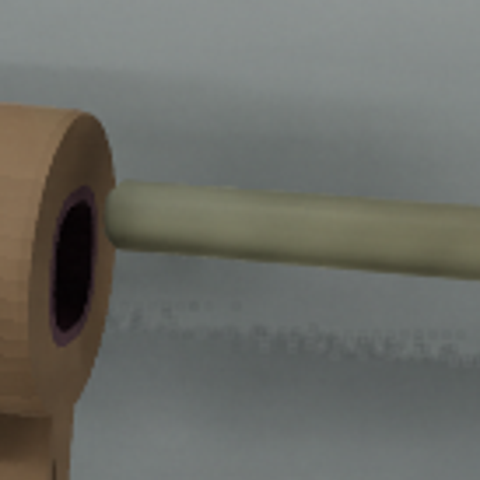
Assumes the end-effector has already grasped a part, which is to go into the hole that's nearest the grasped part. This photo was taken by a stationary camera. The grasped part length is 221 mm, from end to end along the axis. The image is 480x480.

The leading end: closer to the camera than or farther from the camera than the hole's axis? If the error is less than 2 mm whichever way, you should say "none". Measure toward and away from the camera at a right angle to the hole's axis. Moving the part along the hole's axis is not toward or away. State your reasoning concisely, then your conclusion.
Leading end at (109, 214), hole at (73, 266)
Gap along the axis ≈ 2.2 mm
Pushed straight in, it lands at (71, 209)
Its miss has a component of 7.6 px closer to the camera
Scale that way ≈ 4.97 px/mm
Offset = 7.6 / 4.97 = 1.5 mm
Answer: none
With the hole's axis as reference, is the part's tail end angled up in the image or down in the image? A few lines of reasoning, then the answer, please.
Leading end at (109, 214)
10 mm back along its center line: (286, 228)
If it were straight, that would be at (286, 233)
The difference has a component of 5.4 px up in the image
At about 18.5 px/mm, that's 5.4 / 18.5 = 0.3 mm
Its tail end leans asin(0.3 / 10) = 2° that way, so its leading end points down in the image
Answer: Up
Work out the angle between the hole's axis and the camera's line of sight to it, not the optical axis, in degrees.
74
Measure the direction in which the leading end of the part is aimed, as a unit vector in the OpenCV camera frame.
[-0.97, -0.10, 0.21]
